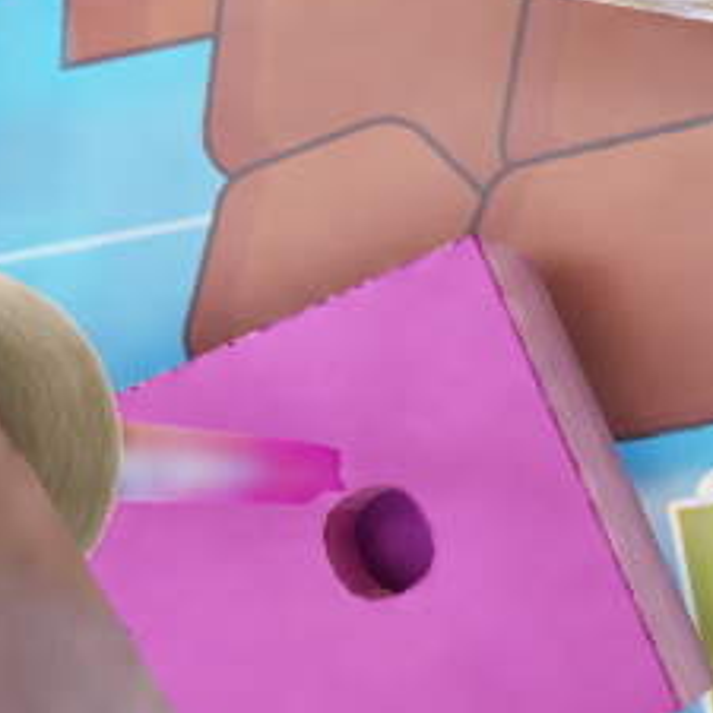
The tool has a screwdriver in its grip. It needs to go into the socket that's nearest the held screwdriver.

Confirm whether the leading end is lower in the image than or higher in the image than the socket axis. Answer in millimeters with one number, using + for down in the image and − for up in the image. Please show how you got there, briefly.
Leading end at [335, 474], socket at [378, 542]
Gap along the axis ≈ 3.6 mm
Pushed straight in, it lands at [347, 474]
Its miss has a component of 67.4 px up in the image
Scale that way ≈ 12.68 px/mm
Offset = 67.4 / 12.68 = 5.3 mm
So: -5.3
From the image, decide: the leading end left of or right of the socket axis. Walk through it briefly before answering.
Leading end at [335, 474], socket at [378, 542]
Gap along the axis ≈ 3.6 mm
Pushed straight in, it lands at [347, 474]
Its miss has a component of 29.8 px left
Scale that way ≈ 12.05 px/mm
Offset = 29.8 / 12.05 = 2.5 mm
So: left
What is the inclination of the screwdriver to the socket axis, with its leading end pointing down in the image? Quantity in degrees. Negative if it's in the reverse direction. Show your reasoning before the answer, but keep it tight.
Leading end at [335, 474]
50 mm back along its center line: [124, 461]
If it were straight, that would be at [120, 474]
The difference has a component of 12.8 px up in the image
At about 16.89 px/mm, that's 12.8 / 16.89 = 0.8 mm
Its tail end leans asin(0.8 / 50) = 1° that way, so its leading end points down in the image
So: 1
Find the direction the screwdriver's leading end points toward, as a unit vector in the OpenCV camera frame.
[0.34, 0.21, 0.92]
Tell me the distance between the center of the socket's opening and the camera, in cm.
19.7 cm
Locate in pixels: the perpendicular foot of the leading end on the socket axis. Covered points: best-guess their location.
[367, 543]
